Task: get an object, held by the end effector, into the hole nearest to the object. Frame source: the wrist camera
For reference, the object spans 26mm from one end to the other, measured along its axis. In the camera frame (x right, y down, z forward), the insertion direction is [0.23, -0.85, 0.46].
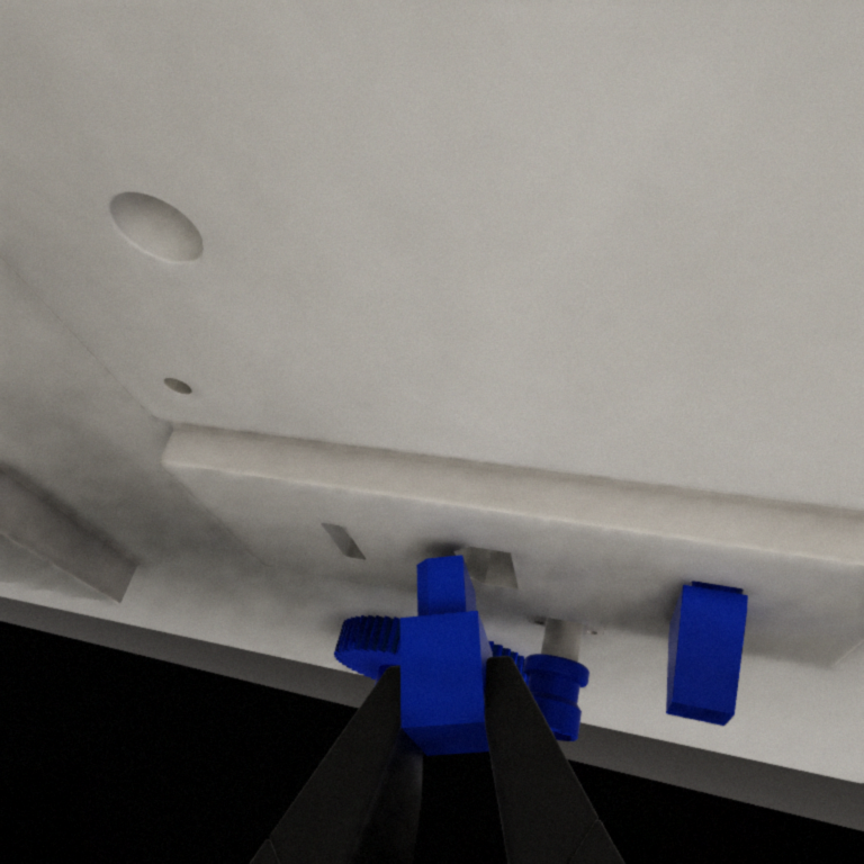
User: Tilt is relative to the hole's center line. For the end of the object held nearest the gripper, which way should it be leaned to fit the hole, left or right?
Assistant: left
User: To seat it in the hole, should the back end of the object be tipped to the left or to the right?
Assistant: left
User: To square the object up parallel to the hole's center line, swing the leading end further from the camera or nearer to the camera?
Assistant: nearer
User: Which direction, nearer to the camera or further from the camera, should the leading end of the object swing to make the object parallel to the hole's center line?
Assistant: nearer
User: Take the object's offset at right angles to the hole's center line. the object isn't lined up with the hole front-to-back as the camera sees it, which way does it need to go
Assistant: back, away from the camera
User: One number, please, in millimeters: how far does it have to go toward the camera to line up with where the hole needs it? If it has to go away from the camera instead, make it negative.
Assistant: -4 mm
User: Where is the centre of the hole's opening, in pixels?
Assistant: (486, 568)
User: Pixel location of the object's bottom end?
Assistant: (446, 576)
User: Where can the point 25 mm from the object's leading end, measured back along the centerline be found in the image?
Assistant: (453, 731)
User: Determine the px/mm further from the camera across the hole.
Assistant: 1.8
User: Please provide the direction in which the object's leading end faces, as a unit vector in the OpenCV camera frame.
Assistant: [-0.03, -0.83, 0.56]
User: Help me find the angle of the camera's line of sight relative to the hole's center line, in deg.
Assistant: 71.4 deg
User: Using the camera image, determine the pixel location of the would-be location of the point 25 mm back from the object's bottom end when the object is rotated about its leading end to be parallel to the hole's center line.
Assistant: (410, 729)
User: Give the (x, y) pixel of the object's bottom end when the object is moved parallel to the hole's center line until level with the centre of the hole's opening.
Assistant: (452, 551)
